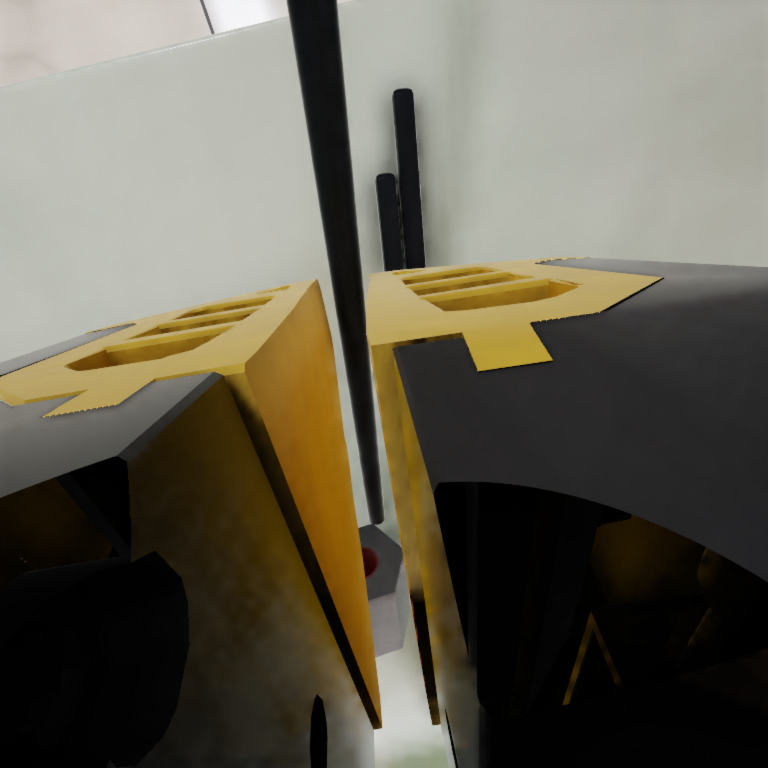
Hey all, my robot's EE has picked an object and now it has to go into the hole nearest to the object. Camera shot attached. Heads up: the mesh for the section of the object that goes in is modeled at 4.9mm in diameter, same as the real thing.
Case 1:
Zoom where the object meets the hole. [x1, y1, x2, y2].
[300, 450, 460, 610]
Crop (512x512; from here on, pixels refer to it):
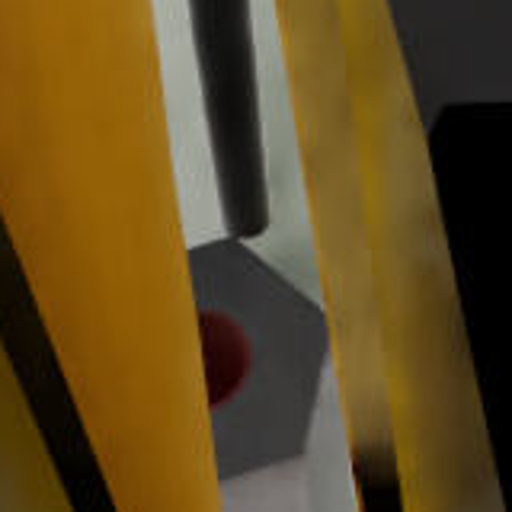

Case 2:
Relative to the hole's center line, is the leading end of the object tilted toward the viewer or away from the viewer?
Toward

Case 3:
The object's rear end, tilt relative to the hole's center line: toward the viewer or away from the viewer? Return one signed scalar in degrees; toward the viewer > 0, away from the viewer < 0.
-5

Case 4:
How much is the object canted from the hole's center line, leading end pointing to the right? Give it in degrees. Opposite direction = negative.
-1

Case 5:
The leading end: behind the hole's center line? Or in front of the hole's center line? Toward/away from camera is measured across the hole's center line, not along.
Behind

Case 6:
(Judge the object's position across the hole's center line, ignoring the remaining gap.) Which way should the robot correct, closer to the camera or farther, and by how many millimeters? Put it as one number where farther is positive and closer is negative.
-2.2 mm
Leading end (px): (246, 225)
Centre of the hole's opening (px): (196, 360)
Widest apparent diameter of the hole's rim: 101 px
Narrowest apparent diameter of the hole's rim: 92 px
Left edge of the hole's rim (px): (147, 371)
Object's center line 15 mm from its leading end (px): (232, 108)
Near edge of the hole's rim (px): (204, 407)
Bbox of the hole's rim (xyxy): [147, 314, 245, 408]
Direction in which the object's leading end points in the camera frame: [0.07, 0.79, 0.61]
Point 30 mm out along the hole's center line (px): (155, 173)
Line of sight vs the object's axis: 36°
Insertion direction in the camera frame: [0.08, 0.73, 0.68]
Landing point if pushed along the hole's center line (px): (262, 322)
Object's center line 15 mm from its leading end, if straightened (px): (230, 121)
